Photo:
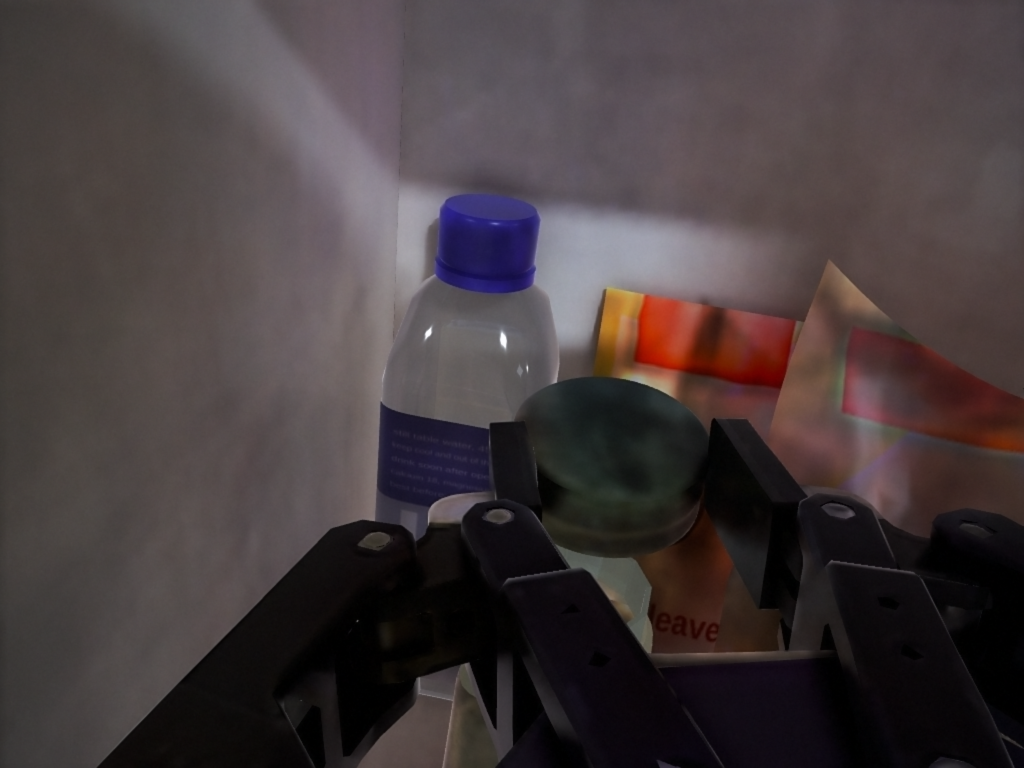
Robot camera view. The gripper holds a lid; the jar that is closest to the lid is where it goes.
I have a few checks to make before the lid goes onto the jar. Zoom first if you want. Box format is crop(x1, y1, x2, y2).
crop(350, 340, 720, 710)
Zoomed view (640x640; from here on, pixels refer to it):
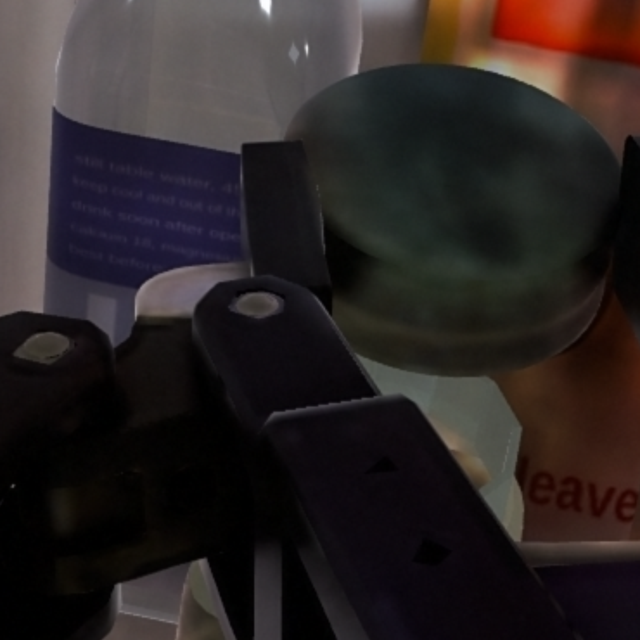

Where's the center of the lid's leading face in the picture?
[435, 252]

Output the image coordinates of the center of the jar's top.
[387, 416]

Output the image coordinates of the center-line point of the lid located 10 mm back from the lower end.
[445, 193]

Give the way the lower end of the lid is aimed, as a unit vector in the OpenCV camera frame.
[-0.07, 0.83, 0.56]

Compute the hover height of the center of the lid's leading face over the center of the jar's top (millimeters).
31.8

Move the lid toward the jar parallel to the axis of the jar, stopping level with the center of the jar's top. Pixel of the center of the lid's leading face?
[401, 435]

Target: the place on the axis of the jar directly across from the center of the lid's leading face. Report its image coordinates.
[420, 234]

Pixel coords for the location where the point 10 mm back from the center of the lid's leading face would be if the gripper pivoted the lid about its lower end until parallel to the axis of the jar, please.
[447, 188]

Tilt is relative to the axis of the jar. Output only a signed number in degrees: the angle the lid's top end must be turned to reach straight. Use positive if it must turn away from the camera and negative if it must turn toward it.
6.7

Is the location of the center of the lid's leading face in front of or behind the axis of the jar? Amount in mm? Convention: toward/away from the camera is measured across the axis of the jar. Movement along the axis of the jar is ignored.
3.5 mm in front

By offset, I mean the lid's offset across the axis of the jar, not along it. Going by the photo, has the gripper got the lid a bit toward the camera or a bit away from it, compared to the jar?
A bit toward the camera, 3.5 mm.

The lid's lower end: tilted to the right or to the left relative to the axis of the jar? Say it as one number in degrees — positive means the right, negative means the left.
0.3
